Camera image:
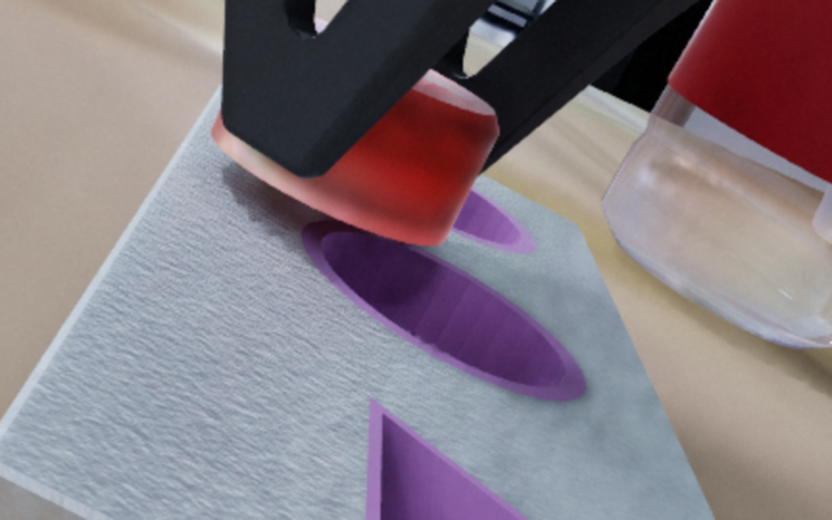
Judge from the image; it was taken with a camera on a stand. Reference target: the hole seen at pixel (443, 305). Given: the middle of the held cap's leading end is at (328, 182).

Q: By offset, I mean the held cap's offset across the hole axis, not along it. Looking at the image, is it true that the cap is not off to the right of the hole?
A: Yes
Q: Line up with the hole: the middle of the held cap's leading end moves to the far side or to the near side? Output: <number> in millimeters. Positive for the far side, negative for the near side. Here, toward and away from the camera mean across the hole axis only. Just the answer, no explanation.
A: -6
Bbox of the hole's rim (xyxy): [322, 231, 566, 386]
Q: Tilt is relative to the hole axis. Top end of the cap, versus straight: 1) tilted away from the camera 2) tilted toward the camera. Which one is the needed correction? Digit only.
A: 2
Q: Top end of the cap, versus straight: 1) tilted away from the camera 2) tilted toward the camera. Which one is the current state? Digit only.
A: 1
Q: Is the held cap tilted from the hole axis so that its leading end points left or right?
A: Right
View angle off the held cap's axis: 78 degrees
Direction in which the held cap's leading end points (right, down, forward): [-0.42, 0.88, 0.21]
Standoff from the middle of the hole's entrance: 5 mm
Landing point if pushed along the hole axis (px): (311, 214)
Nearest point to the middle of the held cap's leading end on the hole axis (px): (462, 272)
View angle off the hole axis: 74 degrees
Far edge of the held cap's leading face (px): (347, 163)
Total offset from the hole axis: 21 mm
